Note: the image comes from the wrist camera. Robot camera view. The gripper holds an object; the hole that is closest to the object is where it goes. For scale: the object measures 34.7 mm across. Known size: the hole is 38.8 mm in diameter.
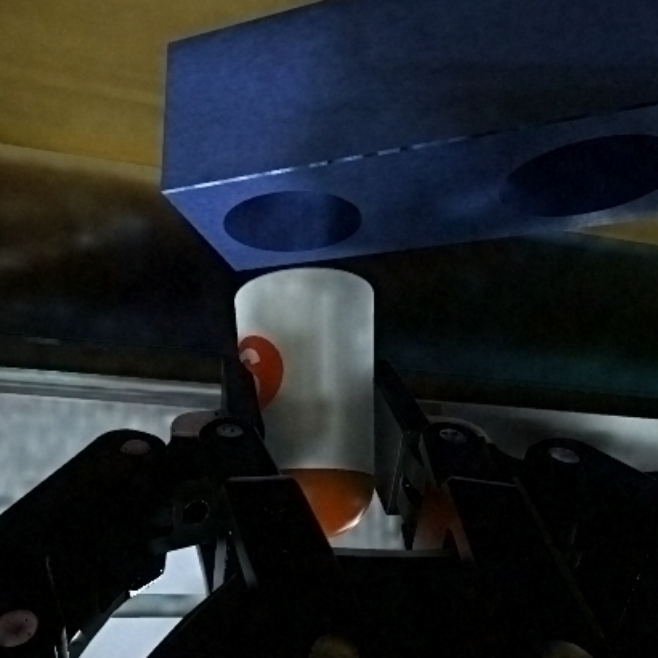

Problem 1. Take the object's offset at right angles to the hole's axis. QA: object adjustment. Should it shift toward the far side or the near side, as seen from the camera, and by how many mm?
Far side, 13.4 mm
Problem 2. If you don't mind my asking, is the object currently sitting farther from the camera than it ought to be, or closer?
closer
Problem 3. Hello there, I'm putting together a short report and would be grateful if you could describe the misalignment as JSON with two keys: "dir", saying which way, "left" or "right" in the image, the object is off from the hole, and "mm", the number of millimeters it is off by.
{"dir": "right", "mm": 2.9}
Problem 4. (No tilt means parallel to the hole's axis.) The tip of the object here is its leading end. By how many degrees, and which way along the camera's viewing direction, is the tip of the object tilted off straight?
4° away from the camera
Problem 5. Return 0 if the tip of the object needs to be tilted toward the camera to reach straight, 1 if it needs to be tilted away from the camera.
0
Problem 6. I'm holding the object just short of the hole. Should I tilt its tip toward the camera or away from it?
Toward the camera.
